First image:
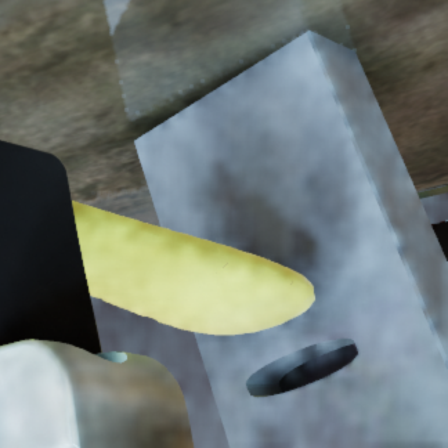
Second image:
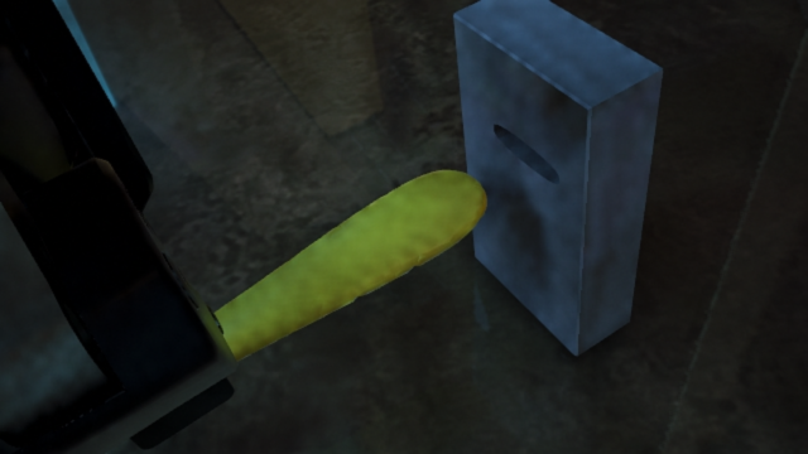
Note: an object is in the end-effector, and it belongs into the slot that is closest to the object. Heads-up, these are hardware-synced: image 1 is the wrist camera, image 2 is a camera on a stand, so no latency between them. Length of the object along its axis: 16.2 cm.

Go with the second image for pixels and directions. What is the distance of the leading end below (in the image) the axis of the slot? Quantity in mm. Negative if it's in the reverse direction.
+0.5
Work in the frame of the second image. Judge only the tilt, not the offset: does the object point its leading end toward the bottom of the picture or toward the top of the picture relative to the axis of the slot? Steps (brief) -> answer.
Leading end at (478, 182)
50 mm back along its center line: (292, 301)
If it were straight, that would be at (286, 287)
The difference has a component of 15.4 px toward the bottom of the picture
At about 4.66 px/mm, that's 15.4 / 4.66 = 3.3 mm
Its tail end leans asin(3.3 / 50) = 4° that way, so its leading end points toward the top of the picture
=> up
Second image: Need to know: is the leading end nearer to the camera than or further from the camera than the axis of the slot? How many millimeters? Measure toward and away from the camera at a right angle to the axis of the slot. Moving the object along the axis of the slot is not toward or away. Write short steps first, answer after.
The second image: leading end at (478, 182), slot at (525, 153)
The first image: leading end at (285, 316), slot at (299, 368)
Let g be the gap along the axis, d the offset away from the second image's camera, and s the offset downward in the second image
s ≈ 0.5 mm
In the second image it looks 12.5 mm out along the axis: 0.89 g + 0.46 d = 12.5
In the first image it looks -8.7 mm across the axis (down is positive): -0.93 d - 0.37 s = -8.7
Solving: g = 9.3 mm, d = 9.2 mm
=> 9.2 mm further
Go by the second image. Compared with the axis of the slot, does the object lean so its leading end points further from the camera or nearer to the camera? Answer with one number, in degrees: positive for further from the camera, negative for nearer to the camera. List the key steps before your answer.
If it were straight, the object would be seen about 67° from end-on
It's seen about 73° from end-on
Its tail end leans 73 - 67 = 6° further from the camera, so its leading end points nearer to the camera
=> -6
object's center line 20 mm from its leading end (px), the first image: (216, 294)
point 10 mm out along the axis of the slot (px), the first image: (269, 368)
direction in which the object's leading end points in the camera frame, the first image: [0.72, 0.26, 0.64]
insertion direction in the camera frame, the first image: [0.72, 0.14, 0.68]
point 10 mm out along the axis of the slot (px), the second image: (489, 173)
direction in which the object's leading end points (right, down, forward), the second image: [0.83, -0.53, 0.19]
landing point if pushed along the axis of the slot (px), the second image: (510, 164)
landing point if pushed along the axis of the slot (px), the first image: (312, 318)
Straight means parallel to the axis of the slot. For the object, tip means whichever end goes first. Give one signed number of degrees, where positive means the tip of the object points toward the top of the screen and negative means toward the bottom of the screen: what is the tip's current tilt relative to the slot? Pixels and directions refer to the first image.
-7
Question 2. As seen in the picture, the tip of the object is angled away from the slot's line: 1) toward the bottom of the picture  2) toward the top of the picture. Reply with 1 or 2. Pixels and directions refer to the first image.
1
